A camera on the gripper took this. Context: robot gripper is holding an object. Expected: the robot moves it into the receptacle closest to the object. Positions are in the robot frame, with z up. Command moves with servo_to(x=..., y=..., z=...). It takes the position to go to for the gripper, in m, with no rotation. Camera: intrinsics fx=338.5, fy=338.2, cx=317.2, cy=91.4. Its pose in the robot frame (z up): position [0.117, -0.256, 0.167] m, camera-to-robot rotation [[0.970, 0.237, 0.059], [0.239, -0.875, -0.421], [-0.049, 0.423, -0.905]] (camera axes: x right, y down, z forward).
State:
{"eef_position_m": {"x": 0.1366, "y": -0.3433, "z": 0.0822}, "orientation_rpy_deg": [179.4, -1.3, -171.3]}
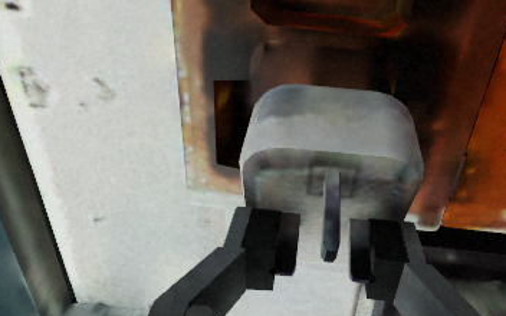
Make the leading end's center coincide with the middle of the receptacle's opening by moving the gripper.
servo_to(x=0.1315, y=-0.3445, z=0.0668)
